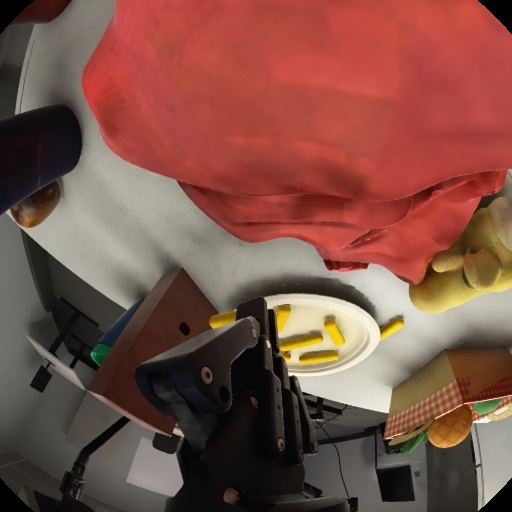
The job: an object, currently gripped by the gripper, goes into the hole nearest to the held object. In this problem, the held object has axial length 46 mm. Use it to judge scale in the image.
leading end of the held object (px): (212, 323)
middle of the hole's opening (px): (184, 328)
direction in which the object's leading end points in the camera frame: [-0.87, 0.31, 0.37]
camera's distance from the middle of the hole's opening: 21.6 cm
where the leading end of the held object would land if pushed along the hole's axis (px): (181, 328)
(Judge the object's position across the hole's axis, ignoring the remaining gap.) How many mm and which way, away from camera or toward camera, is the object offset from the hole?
4.5 mm toward the camera.
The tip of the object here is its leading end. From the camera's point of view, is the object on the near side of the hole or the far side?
The near side.
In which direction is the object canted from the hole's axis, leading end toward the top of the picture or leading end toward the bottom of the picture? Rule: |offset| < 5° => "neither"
neither
